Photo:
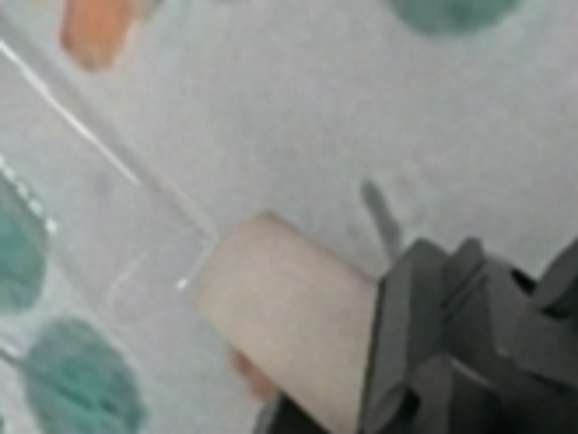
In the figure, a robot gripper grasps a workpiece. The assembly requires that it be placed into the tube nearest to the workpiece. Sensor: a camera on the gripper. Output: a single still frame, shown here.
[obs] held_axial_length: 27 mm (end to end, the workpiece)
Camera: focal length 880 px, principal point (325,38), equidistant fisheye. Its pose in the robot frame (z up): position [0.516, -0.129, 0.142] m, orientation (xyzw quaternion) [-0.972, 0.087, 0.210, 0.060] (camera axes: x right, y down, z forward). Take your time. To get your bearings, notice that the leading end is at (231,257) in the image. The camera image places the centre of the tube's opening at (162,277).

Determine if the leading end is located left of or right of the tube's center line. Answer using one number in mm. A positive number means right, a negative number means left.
8

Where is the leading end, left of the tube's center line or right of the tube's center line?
Right

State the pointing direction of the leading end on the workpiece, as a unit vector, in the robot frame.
[-0.73, 0.68, 0.04]

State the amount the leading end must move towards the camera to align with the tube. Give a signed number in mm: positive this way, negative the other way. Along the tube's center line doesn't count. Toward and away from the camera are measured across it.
0

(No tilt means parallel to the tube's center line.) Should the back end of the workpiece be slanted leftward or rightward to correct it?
It should be slanted leftward.

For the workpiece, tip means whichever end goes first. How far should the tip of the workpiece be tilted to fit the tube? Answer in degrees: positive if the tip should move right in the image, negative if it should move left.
+5°

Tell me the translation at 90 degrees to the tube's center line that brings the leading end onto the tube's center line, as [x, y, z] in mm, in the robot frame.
[-5.4, -5.0, 4.1]

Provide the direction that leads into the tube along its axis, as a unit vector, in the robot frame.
[-0.68, 0.74, 0.00]

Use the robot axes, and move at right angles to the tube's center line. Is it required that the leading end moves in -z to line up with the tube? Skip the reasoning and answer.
No
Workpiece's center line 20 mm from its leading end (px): (352,353)
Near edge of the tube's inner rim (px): (143,262)
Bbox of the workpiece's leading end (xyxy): [188, 207, 272, 305]
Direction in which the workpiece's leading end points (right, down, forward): [-0.77, -0.53, 0.36]
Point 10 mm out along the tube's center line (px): (213,331)
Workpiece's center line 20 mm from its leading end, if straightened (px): (343,364)
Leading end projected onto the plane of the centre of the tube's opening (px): (207,233)
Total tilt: 5°
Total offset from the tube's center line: 8 mm
